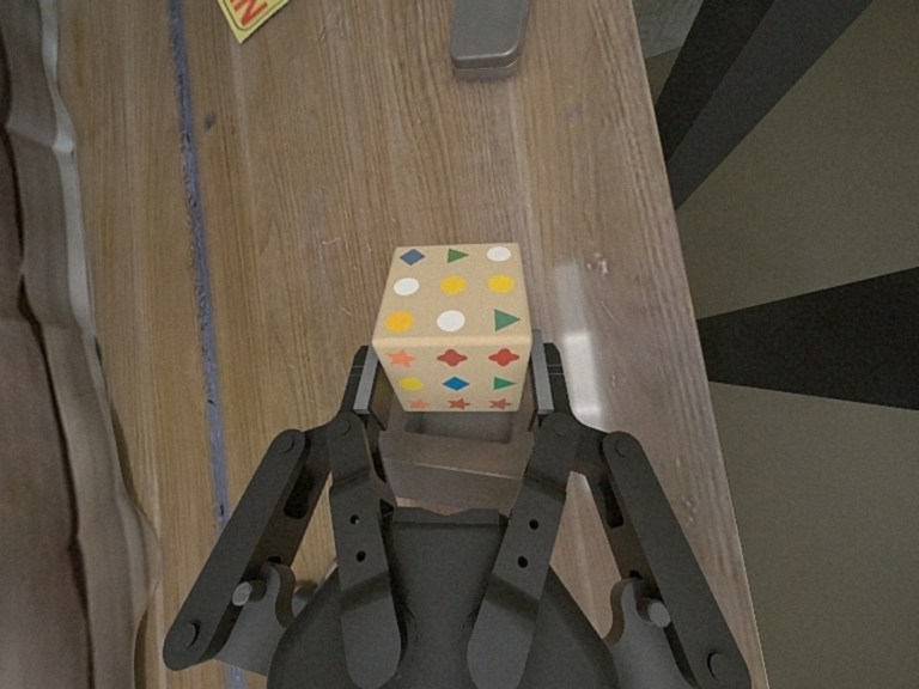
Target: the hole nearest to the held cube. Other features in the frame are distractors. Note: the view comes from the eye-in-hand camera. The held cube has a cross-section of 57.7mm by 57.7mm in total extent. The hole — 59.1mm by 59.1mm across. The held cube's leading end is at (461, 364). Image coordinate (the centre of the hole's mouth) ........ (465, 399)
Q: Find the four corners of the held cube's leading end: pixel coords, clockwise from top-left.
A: (416, 326), (510, 324), (518, 412), (403, 412)
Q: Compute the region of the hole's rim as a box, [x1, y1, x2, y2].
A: [402, 367, 518, 444]
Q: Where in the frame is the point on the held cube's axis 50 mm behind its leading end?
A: (454, 298)
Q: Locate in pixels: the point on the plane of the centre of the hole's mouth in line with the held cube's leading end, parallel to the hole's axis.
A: (466, 403)
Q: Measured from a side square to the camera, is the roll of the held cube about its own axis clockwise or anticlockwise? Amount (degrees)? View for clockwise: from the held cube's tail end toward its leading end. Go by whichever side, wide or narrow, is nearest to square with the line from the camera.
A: Clockwise, 6.7°
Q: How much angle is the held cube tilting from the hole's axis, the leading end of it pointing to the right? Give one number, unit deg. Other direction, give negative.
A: 0.0
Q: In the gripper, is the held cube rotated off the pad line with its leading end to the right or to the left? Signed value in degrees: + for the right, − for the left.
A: 0.0
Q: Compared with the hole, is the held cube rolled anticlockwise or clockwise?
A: Anticlockwise
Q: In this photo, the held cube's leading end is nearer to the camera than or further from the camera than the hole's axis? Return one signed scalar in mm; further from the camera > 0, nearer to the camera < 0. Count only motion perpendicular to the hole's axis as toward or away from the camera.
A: -2.9
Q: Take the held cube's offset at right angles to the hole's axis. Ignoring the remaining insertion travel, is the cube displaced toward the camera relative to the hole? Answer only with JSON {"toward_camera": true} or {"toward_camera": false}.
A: {"toward_camera": true}
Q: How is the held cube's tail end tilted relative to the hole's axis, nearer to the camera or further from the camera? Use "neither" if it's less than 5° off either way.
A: Nearer
